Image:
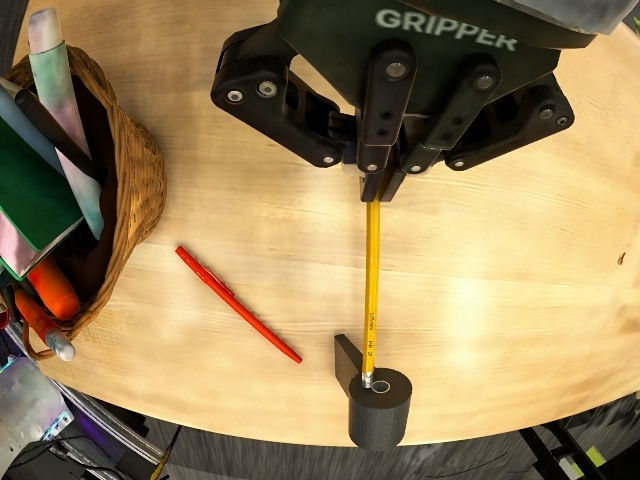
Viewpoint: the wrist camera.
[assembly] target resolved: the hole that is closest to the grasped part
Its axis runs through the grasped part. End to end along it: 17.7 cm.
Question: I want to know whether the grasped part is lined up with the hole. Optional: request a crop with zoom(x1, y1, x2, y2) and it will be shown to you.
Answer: zoom(320, 330, 420, 430)
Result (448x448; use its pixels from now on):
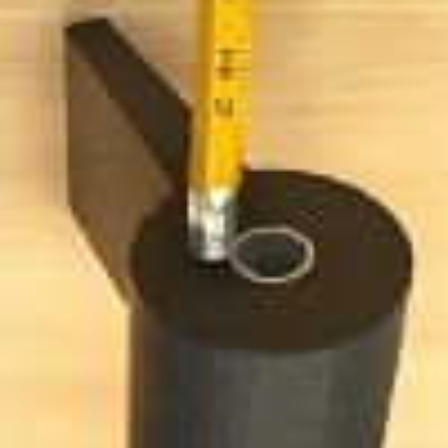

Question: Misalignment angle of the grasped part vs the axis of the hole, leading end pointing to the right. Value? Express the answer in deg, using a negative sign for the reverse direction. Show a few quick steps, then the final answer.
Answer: Leading end at (211, 244)
30 mm back along its center line: (220, 90)
If it were straight, that would be at (217, 95)
The difference has a component of 3.0 px to the right
At about 6.78 px/mm, that's 3.0 / 6.78 = 0.4 mm
Its back end leans asin(0.4 / 30) = 1° that way, so its leading end points to the left
Answer: -1
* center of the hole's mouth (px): (271, 253)
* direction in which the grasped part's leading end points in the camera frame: [0.02, 0.98, 0.22]
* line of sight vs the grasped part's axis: 51°
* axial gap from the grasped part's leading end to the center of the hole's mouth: 1.8 mm
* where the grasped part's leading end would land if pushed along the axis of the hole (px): (210, 253)
